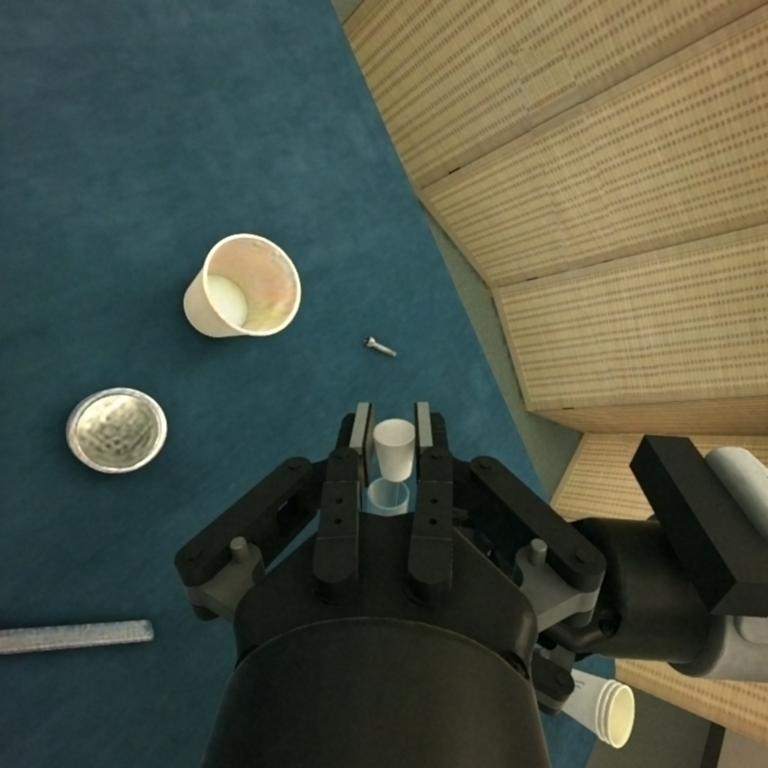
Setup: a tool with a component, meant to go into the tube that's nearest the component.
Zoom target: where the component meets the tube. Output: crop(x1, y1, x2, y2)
crop(330, 420, 450, 540)
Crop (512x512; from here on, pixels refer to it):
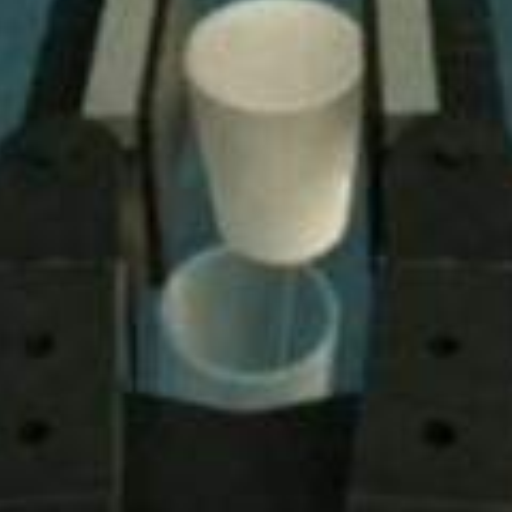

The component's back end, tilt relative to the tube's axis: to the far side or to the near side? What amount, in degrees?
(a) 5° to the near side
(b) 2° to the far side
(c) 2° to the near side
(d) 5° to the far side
b
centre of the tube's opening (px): (249, 307)
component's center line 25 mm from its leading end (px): (275, 57)

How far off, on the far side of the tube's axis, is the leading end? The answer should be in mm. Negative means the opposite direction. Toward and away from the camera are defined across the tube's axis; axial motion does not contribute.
+8.6

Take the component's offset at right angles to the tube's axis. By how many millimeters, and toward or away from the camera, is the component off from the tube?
8.6 mm away from the camera.

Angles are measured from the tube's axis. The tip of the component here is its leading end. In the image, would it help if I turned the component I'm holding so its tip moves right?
No

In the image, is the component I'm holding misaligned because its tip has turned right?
Yes
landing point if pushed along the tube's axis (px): (278, 255)
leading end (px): (281, 221)
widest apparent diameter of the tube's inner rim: 158 px
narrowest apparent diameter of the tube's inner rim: 121 px
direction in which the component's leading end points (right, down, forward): [0.04, 0.84, 0.54]
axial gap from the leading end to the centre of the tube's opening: 5.8 mm
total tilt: 6°
